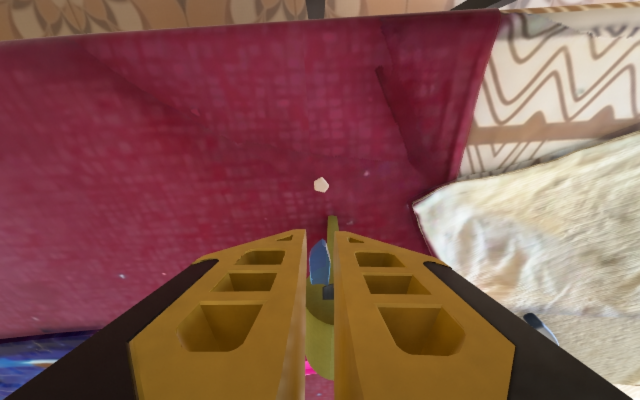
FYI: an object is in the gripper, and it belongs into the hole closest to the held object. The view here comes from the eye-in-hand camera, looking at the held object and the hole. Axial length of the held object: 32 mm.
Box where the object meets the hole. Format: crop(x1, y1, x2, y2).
crop(280, 210, 380, 310)
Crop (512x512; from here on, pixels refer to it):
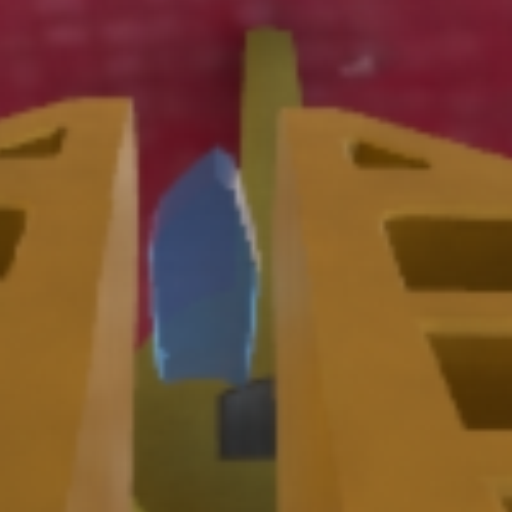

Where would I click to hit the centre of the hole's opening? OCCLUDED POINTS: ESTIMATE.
x=296, y=415

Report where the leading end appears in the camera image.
x=204, y=368

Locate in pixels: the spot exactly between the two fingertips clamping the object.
x=205, y=182

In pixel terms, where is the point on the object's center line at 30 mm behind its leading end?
x=207, y=182

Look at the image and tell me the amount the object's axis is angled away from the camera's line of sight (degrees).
24°

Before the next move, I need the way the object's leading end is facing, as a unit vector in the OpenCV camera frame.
[-0.01, 0.70, 0.71]

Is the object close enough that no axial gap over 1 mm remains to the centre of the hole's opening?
no

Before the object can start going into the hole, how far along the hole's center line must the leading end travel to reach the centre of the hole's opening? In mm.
5.5 mm

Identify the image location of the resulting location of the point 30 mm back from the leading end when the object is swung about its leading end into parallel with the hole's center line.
x=205, y=91

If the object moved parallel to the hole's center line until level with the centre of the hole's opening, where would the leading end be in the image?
x=204, y=410

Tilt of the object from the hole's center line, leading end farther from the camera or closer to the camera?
farther

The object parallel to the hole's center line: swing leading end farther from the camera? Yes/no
no

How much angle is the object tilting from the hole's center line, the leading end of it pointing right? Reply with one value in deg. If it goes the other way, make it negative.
-1
